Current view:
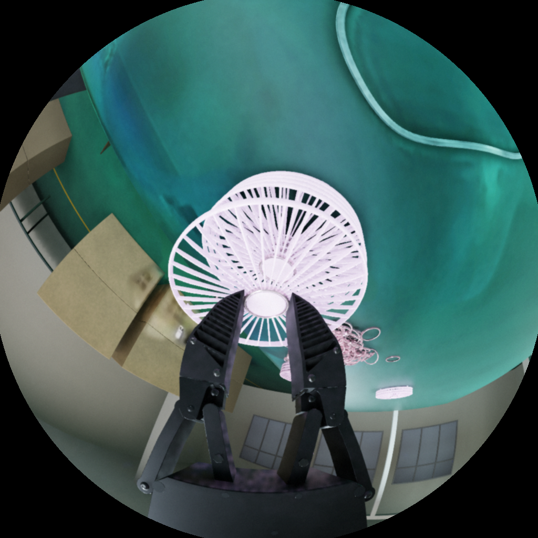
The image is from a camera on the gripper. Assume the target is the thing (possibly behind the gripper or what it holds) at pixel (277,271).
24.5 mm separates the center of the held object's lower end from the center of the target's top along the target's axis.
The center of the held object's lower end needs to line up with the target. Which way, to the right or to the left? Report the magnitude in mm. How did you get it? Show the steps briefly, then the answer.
Leading end at (266,292), target at (277,271)
Gap along the axis ≈ 24.5 mm
Pushed straight on, it lands at (275,268)
Its miss has a component of 2.5 px to the left
Scale that way ≈ 1.25 px/mm
Offset = 2.5 / 1.25 = 2.0 mm
Answer: Right, 2.0 mm

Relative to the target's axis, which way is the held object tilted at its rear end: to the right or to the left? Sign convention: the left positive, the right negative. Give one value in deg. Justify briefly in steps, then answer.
Leading end at (266,292)
10 mm back along its center line: (266,303)
If it were straight, that would be at (263,303)
The difference has a component of 3.1 px to the right
At about 1.46 px/mm, that's 3.1 / 1.46 = 2.1 mm
Its rear end leans asin(2.1 / 10) = 12° that way, so its leading end points to the left
Answer: -12

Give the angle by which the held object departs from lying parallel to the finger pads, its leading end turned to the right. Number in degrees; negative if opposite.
0

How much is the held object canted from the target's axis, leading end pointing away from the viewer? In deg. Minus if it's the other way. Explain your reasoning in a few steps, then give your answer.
Leading end at (266,292)
10 mm back along its center line: (266,303)
If it were straight, that would be at (263,303)
The difference has a component of 1.1 px toward the viewer
At about 0.76 px/mm, that's 1.1 / 0.76 = 1.4 mm
Its rear end leans asin(1.4 / 10) = 8° that way, so its leading end points away from the viewer
Answer: 8

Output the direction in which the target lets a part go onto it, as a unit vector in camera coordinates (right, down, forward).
[0.26, -0.70, 0.67]

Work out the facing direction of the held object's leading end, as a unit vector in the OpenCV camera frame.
[0.03, -0.65, 0.76]

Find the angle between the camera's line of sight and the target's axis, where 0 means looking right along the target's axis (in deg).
48°

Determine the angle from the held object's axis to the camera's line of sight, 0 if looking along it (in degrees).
48°

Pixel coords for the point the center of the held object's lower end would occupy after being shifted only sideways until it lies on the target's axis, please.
(269,294)
